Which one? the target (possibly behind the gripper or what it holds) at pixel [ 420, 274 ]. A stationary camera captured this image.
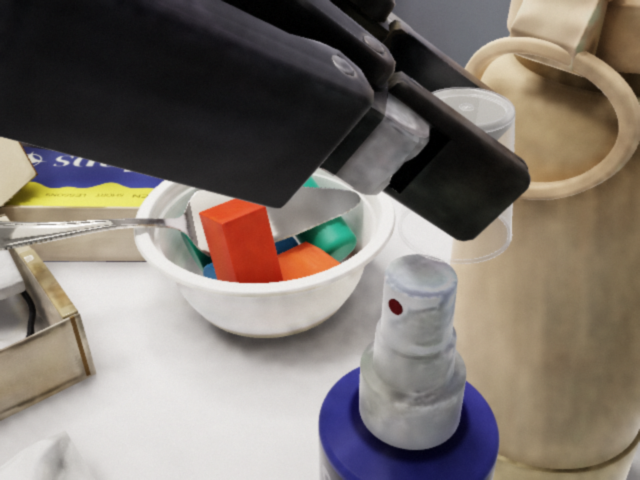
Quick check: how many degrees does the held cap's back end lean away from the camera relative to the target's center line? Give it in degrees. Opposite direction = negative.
0
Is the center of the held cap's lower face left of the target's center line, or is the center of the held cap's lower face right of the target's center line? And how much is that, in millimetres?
6.8 mm right
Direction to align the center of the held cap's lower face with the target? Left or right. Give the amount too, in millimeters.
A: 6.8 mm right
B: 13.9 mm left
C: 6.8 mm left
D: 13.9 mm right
C
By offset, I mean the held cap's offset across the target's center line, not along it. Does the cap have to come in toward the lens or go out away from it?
in
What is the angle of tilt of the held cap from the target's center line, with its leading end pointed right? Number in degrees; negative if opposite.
1
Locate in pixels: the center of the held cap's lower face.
[454, 230]
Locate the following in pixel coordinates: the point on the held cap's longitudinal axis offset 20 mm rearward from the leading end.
[461, 158]
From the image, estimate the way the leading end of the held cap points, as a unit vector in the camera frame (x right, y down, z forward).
[0.02, 0.82, 0.58]
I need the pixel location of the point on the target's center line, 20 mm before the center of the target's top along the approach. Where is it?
[427, 203]
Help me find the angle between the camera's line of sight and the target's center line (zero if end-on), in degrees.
52
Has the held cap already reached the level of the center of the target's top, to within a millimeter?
No
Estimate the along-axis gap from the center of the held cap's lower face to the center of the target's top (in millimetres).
6.2
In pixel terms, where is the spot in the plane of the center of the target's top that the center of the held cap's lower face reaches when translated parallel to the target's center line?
[451, 251]
